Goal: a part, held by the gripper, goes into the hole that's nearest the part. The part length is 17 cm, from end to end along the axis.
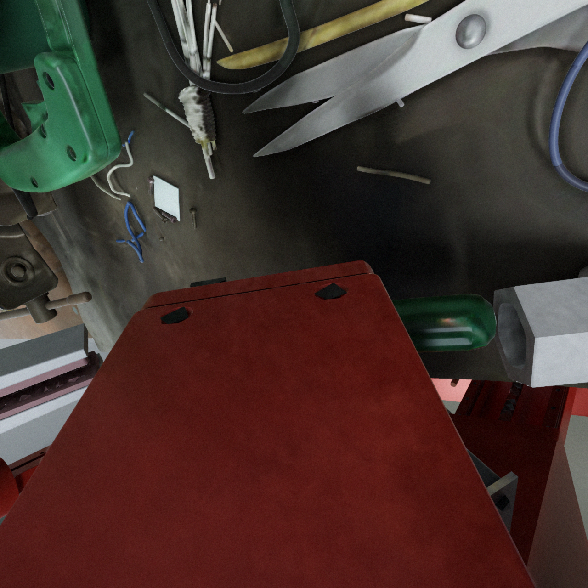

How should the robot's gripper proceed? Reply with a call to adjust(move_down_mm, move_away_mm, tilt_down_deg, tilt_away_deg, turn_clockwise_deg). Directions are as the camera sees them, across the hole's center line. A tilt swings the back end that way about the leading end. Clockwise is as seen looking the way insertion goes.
adjust(7.6, -3.9, 4, -5, 0)
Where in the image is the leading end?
[494, 320]
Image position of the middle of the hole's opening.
[510, 335]
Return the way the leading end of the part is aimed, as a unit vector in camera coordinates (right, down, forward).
[0.97, -0.08, -0.23]
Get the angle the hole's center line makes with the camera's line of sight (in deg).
70.4°
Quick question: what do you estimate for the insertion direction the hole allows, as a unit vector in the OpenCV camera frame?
[0.98, -0.13, -0.13]
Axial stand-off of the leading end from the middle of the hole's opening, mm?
4.3 mm
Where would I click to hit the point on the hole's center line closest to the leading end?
[500, 336]
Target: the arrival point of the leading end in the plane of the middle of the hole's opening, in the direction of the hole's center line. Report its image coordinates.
[504, 319]
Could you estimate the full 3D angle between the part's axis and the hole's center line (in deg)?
6.4°
